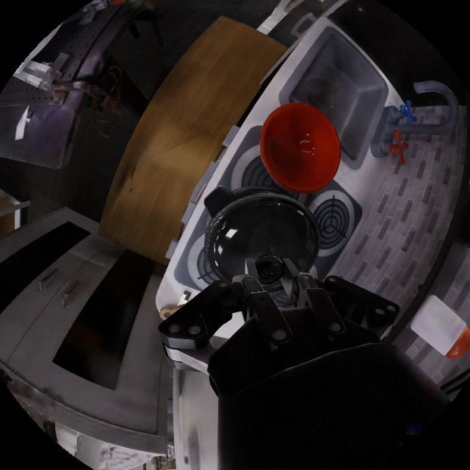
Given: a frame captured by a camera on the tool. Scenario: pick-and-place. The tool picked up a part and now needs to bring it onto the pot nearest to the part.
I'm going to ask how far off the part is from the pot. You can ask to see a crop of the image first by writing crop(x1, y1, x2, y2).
crop(120, 110, 350, 340)
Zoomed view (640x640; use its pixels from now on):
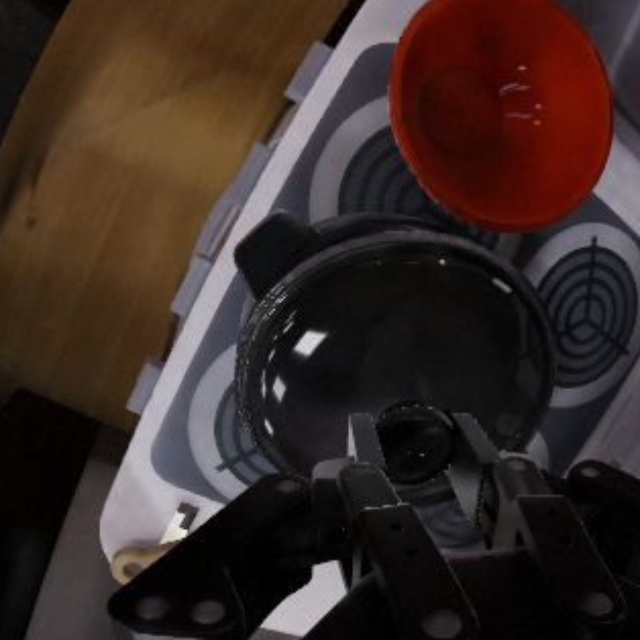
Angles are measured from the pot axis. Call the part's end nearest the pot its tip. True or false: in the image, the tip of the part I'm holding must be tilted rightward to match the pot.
False
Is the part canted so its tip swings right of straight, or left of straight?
Right
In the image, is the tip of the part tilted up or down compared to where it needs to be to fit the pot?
up
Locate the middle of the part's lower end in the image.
[400, 387]
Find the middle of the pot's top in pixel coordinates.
[387, 370]
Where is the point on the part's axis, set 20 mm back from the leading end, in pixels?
[407, 422]
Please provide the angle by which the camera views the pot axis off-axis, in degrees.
29°
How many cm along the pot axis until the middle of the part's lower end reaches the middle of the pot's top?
1.89 cm
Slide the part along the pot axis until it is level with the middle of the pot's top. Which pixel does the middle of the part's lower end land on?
[385, 368]
